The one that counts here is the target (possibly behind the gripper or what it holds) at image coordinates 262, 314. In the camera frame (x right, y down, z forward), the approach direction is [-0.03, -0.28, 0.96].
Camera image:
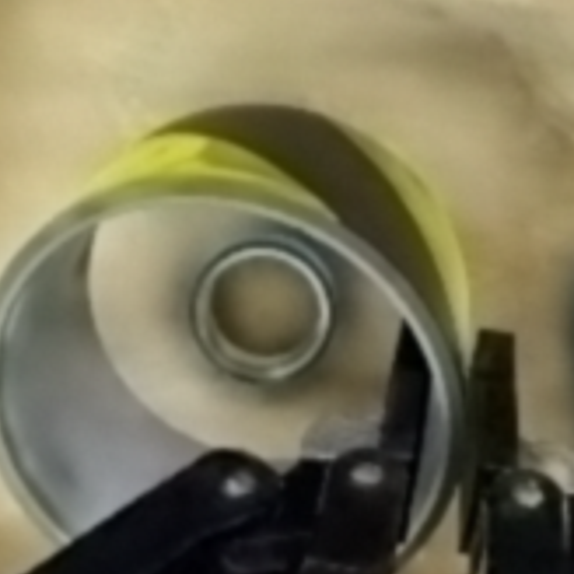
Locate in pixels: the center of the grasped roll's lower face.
(263, 302)
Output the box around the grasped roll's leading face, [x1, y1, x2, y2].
[72, 102, 468, 474]
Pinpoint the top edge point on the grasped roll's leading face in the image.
(250, 102)
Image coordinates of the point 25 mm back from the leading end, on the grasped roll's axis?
(239, 354)
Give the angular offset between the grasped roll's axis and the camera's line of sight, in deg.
25.8
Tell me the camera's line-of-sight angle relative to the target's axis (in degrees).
14.2
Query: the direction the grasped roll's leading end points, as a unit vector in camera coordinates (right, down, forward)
[0.07, -0.46, 0.89]
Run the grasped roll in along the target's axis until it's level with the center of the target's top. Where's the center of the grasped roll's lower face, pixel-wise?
(270, 284)
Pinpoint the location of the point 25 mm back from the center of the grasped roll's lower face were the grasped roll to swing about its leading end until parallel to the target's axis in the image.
(252, 331)
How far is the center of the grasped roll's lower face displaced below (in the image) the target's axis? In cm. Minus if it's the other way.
-0.70
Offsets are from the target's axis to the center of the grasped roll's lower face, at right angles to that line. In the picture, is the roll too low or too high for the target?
It's too high in the picture.
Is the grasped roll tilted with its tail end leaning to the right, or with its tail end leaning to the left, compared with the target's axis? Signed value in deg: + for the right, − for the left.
-5.8
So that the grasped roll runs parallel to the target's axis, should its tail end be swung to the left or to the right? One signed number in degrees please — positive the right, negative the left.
5.8
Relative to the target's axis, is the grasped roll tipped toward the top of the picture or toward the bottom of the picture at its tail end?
Down
